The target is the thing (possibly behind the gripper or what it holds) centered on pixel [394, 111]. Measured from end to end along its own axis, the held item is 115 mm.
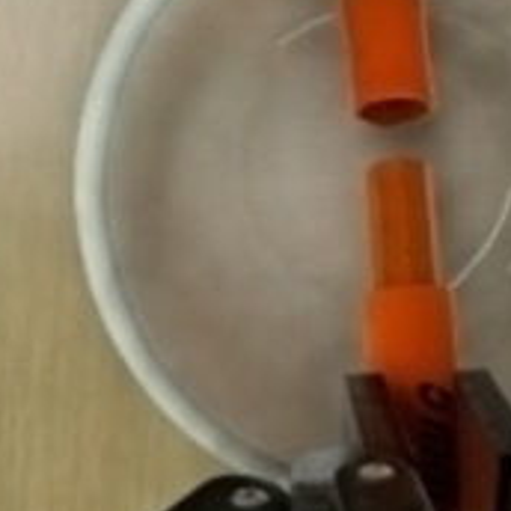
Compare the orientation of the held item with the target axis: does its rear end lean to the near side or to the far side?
Near side
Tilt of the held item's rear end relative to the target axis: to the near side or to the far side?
Near side
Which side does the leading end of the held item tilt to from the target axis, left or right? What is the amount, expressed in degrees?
Right, 0.5°
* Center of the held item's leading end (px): (398, 170)
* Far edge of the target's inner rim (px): (395, 124)
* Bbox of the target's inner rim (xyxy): [359, 98, 428, 124]
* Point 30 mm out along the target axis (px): (407, 249)
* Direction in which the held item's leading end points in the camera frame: [-0.02, -0.97, 0.24]
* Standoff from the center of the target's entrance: 13.0 mm
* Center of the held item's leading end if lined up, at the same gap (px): (399, 169)
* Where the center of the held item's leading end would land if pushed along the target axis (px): (392, 112)
